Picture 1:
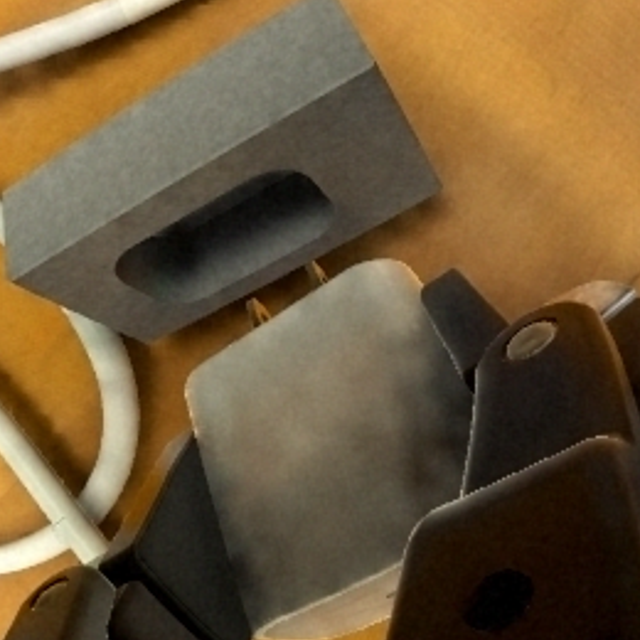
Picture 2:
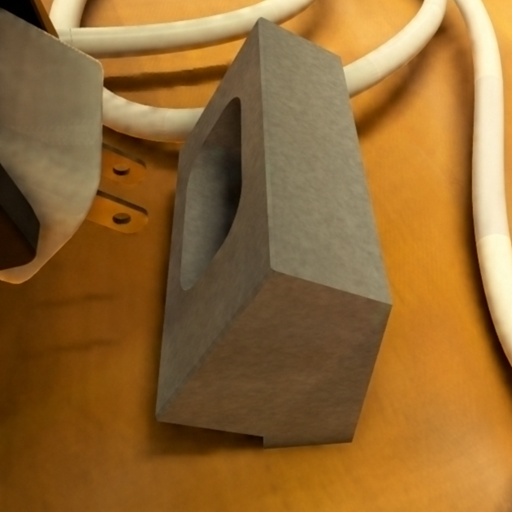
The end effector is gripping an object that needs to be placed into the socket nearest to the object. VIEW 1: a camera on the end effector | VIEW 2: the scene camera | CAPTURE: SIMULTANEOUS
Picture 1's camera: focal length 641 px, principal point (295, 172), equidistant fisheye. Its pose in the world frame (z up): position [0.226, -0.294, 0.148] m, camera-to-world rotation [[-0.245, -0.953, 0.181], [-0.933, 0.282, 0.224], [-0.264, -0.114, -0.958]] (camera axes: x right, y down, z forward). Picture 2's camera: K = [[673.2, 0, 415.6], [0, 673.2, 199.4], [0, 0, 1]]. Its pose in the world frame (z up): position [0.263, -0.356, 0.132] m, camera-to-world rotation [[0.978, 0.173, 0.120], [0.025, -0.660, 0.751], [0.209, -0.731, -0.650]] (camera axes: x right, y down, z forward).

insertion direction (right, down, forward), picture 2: [0.79, 0.32, 0.52]
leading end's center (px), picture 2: (142, 199)
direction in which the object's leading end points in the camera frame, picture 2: [0.62, 0.37, 0.70]
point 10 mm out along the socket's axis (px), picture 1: (239, 288)
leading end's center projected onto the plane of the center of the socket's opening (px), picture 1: (264, 228)
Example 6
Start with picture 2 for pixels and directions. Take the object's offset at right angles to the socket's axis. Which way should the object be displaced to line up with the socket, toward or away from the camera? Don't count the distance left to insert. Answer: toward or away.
away
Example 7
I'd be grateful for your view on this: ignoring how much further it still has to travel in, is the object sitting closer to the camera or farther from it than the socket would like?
closer
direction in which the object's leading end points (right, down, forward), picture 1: [-0.30, -0.56, 0.77]
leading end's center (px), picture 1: (284, 285)
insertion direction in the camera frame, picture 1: [-0.30, -0.75, 0.59]
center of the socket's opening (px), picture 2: (211, 188)
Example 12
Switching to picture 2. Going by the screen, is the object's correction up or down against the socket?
The correction is up on the screen.
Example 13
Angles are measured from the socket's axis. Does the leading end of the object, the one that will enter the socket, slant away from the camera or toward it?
away
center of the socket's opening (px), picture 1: (226, 244)
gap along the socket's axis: 12.9 mm
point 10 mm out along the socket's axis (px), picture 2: (163, 171)
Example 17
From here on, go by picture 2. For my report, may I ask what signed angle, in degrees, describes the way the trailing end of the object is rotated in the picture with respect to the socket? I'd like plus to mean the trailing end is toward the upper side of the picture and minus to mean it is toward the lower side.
+5°
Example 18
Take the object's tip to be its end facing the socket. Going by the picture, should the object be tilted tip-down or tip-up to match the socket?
tip-up
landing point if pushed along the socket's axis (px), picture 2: (206, 219)
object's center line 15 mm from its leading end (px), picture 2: (66, 167)
